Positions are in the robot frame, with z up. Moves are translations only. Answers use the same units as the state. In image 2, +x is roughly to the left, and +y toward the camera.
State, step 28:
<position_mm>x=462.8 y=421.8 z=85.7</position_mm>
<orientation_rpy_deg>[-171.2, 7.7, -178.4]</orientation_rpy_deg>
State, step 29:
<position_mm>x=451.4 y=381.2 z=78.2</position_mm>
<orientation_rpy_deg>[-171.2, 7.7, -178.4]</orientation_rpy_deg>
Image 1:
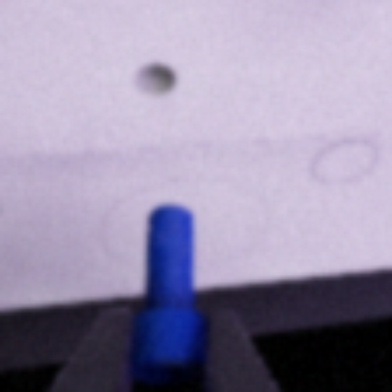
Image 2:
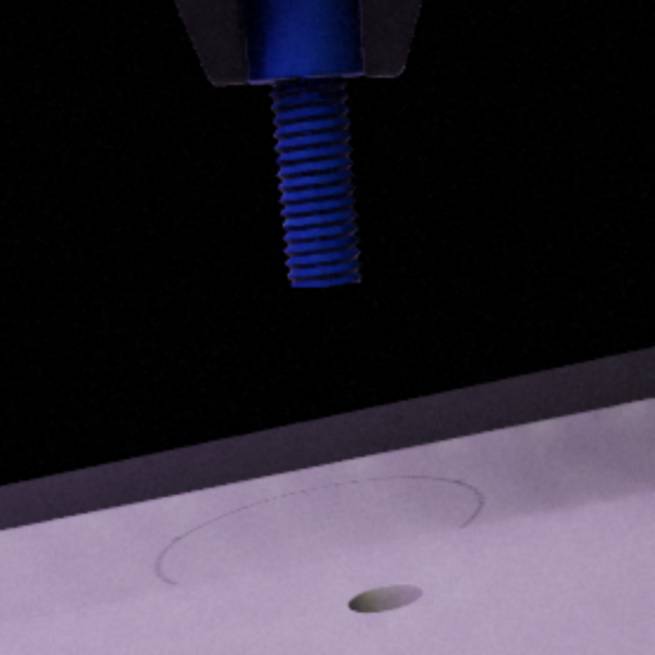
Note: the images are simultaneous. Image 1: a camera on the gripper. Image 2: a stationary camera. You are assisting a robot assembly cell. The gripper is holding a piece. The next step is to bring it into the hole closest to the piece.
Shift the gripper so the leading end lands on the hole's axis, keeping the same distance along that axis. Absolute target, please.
x=452.0 y=379.0 z=78.2
